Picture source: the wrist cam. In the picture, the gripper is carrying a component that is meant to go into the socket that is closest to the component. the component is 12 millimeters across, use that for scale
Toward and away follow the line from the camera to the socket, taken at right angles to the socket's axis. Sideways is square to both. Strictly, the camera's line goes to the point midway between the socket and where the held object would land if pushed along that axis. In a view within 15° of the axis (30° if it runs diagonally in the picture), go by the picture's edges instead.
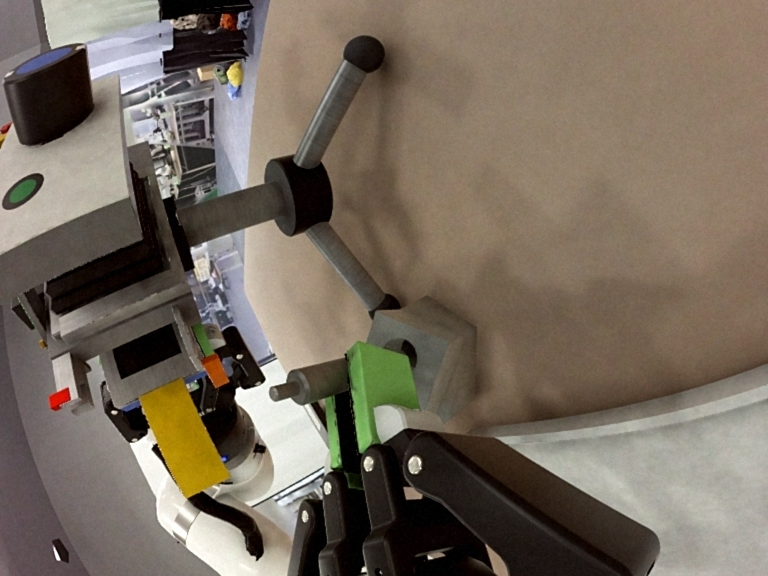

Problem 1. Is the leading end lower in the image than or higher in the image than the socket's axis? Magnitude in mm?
0 mm
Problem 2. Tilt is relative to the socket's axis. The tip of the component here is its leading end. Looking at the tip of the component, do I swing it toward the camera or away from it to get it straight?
Away
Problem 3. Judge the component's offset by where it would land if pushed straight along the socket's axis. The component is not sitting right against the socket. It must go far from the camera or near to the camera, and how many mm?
Far from the camera, by 3 mm.
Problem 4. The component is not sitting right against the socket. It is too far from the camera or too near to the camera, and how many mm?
Too near to the camera, by 3 mm.
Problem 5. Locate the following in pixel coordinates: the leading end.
(402, 356)
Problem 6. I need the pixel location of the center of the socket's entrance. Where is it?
(399, 357)
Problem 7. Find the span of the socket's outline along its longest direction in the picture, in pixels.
39
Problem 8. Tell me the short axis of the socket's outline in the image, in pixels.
35
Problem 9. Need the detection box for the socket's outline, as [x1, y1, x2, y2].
[381, 337, 417, 376]
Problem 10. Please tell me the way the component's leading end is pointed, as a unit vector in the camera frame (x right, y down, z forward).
[0.60, -0.02, 0.80]
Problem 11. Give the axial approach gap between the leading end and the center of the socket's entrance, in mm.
2
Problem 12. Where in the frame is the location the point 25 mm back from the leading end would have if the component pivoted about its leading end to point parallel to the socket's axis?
(374, 365)
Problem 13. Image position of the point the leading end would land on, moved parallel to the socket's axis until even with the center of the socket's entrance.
(404, 355)
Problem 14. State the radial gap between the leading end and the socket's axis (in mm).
3
